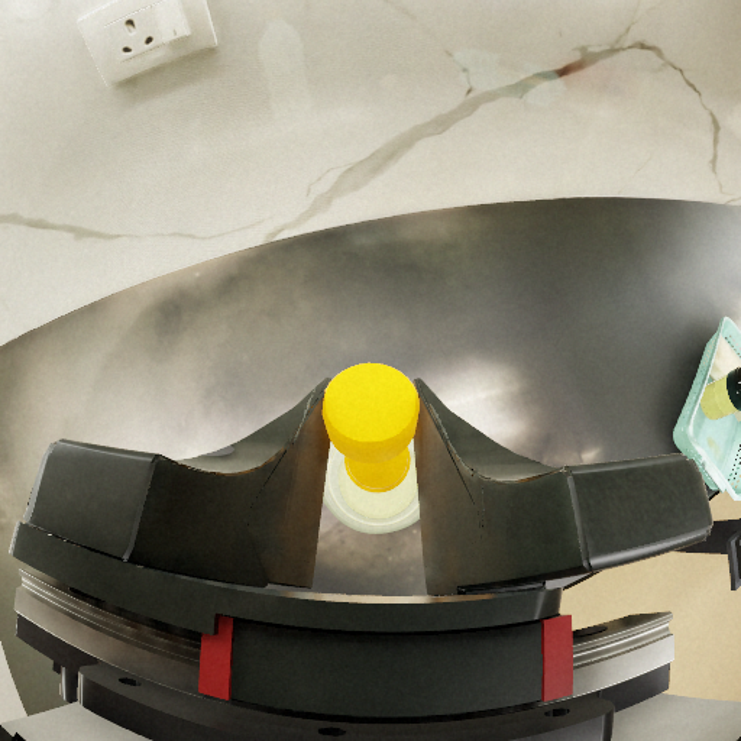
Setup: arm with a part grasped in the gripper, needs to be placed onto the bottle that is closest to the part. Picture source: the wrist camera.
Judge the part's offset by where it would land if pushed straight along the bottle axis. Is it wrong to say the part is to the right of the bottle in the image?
Yes
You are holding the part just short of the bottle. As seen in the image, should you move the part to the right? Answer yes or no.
Yes
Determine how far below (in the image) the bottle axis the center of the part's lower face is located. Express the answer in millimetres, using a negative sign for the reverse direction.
-9.7
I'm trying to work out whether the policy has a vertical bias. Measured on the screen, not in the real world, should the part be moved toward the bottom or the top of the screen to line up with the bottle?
Bottom
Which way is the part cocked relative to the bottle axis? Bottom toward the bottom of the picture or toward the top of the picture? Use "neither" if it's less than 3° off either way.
down
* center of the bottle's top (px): [377, 458]
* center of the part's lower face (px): [371, 421]
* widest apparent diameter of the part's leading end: 89 px
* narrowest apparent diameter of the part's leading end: 79 px
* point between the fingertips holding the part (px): [371, 374]
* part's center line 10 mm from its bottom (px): [370, 408]
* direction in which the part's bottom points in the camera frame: [0.02, 0.57, 0.82]
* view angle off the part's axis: 26.6°
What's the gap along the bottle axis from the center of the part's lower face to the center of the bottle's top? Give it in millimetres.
Can't tell exactly when looking along the axis: probably 22 to 39 mm. A look from the side would settle it.
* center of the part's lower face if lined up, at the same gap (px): [377, 448]
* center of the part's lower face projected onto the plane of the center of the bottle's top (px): [372, 437]
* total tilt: 14.5°
